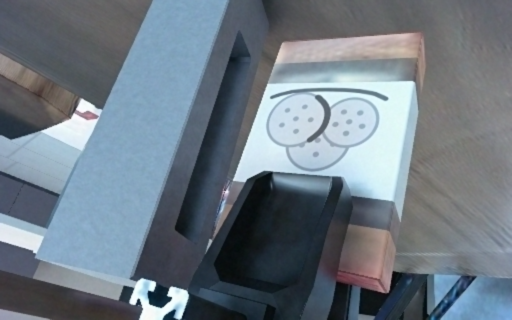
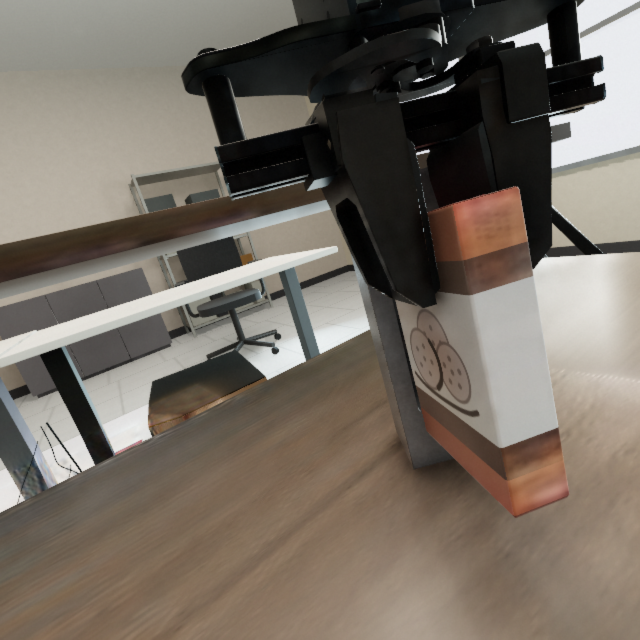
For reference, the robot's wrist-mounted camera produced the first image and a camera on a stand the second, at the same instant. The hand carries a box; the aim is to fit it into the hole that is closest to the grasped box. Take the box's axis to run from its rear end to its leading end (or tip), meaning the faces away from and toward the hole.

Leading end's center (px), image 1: (259, 141)
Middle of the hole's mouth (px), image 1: (219, 129)
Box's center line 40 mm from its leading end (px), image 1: (383, 149)
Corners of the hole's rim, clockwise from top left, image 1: (239, 27), (251, 58), (197, 245), (173, 229)
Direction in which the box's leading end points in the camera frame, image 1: [-0.87, -0.08, 0.49]
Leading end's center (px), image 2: (424, 330)
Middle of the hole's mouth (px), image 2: (420, 322)
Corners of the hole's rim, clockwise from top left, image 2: (376, 230), (421, 217), (458, 402), (419, 413)
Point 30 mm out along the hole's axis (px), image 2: (450, 347)
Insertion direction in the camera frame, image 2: [-0.04, -0.25, 0.97]
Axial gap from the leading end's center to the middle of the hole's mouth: 14.4 mm
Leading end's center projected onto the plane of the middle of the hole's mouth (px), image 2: (412, 320)
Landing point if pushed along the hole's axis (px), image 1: (220, 138)

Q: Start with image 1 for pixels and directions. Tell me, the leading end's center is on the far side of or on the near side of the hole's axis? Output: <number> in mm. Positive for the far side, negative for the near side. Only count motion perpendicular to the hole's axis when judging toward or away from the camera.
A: 1.6

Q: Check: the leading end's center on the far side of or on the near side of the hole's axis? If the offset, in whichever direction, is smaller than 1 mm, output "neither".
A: Far side

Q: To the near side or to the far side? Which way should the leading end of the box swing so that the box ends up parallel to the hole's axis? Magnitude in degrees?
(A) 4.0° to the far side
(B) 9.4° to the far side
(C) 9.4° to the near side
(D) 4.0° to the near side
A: C

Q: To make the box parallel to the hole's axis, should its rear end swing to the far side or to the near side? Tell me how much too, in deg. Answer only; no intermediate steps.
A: Far side, 9.4°

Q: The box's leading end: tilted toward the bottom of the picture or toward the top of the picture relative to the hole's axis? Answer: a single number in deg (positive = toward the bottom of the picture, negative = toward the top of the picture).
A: 0.4

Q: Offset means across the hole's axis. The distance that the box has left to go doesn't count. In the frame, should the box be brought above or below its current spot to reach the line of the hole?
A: Above

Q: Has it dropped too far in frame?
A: Yes

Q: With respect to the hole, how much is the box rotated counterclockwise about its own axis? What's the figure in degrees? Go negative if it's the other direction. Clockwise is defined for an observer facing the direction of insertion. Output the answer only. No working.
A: -0.8

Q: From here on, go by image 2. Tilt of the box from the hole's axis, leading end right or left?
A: Left

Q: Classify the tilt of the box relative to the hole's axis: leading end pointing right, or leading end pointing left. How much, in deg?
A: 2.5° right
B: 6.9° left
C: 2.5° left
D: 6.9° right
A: B
